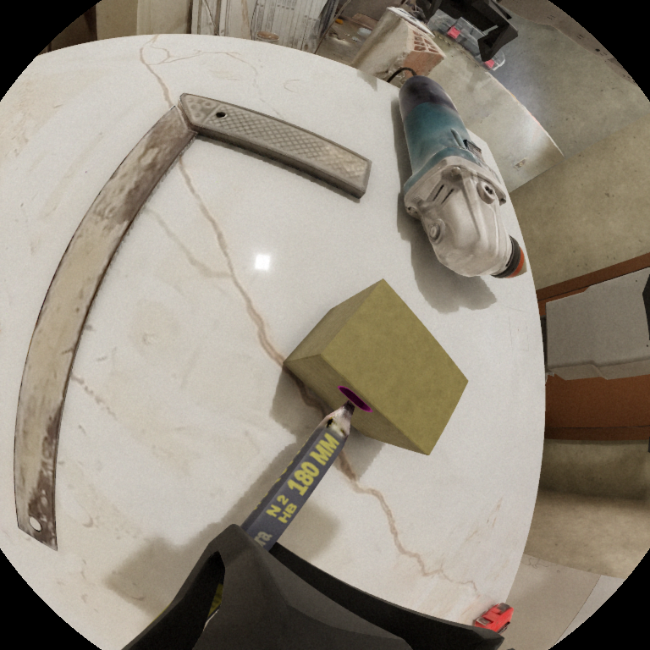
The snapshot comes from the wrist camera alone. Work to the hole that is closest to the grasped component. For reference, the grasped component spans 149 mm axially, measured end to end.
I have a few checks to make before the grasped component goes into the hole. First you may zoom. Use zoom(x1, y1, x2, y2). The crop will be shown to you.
zoom(260, 350, 400, 490)
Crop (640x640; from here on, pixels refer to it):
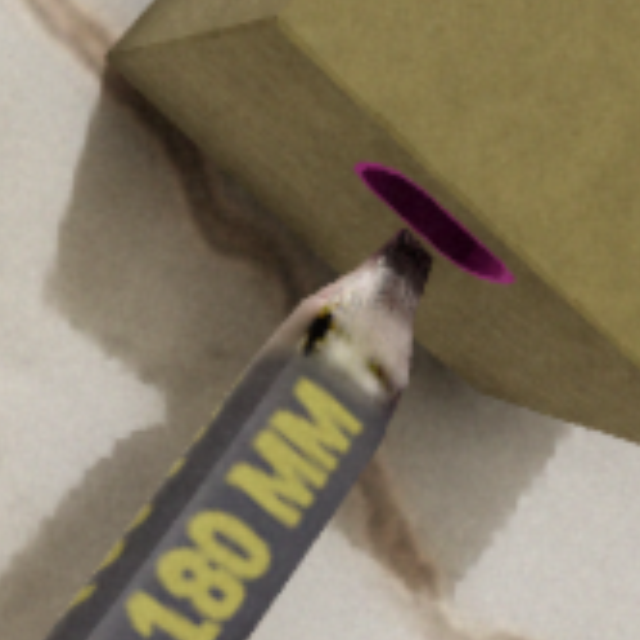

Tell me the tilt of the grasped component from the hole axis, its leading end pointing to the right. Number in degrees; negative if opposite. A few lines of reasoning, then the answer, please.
Leading end at [416, 244]
30 mm back along its center line: [242, 502]
If it were straight, that would be at [219, 498]
The difference has a component of 19.6 px to the right
At about 11.53 px/mm, that's 19.6 / 11.53 = 1.7 mm
Its back end leans asin(1.7 / 30) = 3° that way, so its leading end points to the left
Final answer: -3

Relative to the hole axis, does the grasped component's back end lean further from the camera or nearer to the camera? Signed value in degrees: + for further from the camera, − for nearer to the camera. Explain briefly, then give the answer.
If it were straight, the grasped component would be seen about 77° from end-on
It's seen about 61° from end-on
Its back end leans 77 - 61 = 16° nearer to the camera, so its leading end points further from the camera
Final answer: -16

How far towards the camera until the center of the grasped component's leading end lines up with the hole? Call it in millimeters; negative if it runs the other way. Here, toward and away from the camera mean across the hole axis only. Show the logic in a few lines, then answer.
Leading end at [416, 244], hole at [433, 224]
Gap along the axis ≈ 1.5 mm
Pushed straight in, it lands at [425, 232]
Its miss has a component of 10.7 px further from the camera
Scale that way ≈ 2.68 px/mm
Offset = 10.7 / 2.68 = 4.0 mm
Final answer: 4.0

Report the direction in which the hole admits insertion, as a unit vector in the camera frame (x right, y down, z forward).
[0.61, -0.69, 0.39]

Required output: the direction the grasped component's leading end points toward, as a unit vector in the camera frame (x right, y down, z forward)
[0.53, -0.57, 0.63]

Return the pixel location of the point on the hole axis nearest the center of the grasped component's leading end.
[424, 237]
